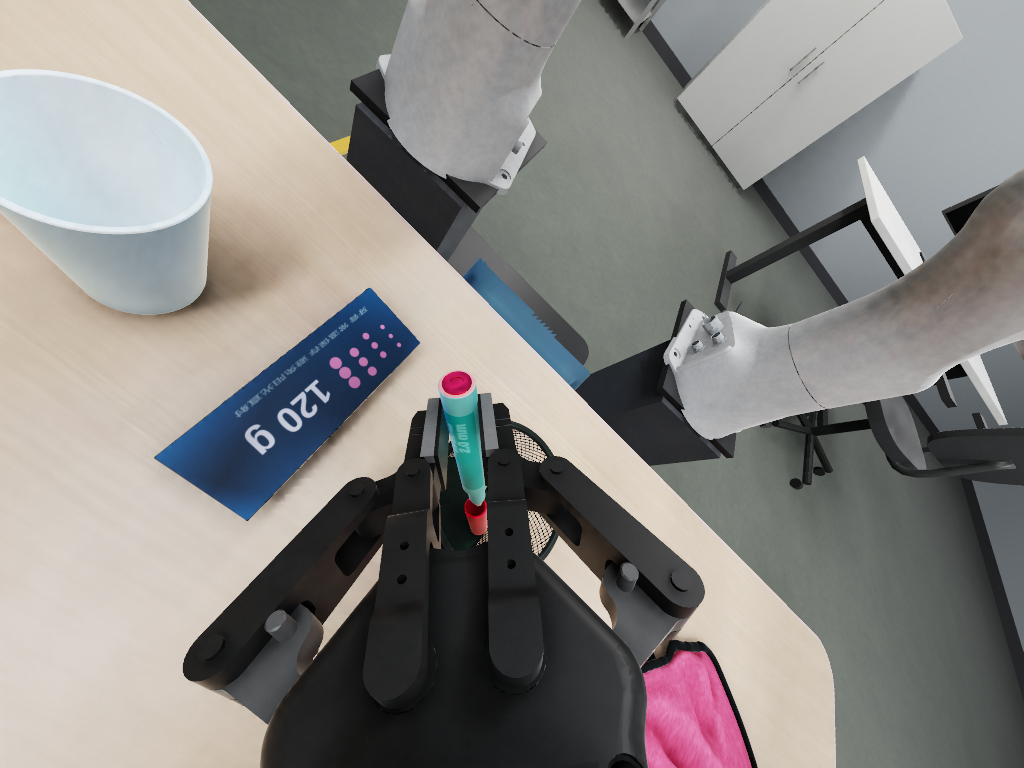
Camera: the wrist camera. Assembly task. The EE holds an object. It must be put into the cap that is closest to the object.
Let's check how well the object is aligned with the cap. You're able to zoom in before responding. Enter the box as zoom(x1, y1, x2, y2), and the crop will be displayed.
zoom(430, 460, 530, 560)
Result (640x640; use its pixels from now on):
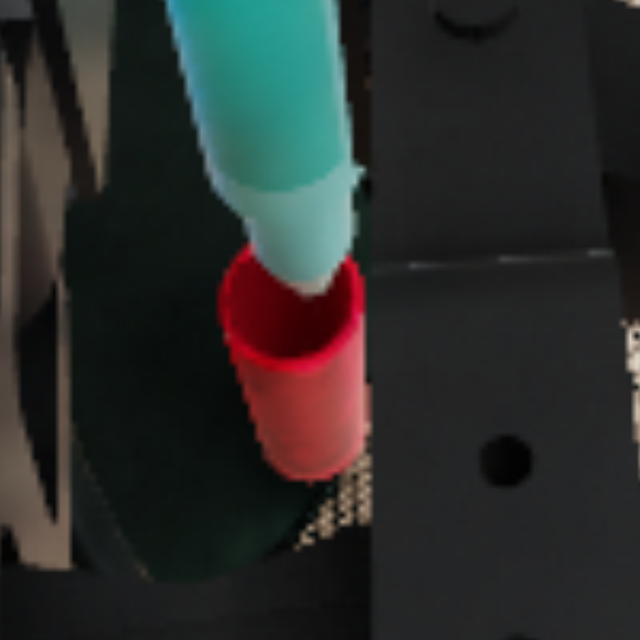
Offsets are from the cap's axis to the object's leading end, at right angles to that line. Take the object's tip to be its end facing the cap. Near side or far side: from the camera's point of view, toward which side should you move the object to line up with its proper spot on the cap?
Far side
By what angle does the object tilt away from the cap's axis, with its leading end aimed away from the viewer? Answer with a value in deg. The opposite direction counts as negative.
0
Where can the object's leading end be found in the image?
[312, 283]
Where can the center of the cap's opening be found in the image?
[291, 297]
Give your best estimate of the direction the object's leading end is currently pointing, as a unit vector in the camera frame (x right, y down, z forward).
[0.00, 0.64, 0.77]
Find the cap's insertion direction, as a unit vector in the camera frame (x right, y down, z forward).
[-0.01, 0.65, 0.76]
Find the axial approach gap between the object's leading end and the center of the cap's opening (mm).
6.8 mm
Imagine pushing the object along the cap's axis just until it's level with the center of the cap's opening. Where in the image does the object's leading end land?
[315, 306]
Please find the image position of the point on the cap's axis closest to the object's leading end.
[287, 274]
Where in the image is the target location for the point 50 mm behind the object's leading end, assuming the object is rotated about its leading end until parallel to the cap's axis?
[281, 79]
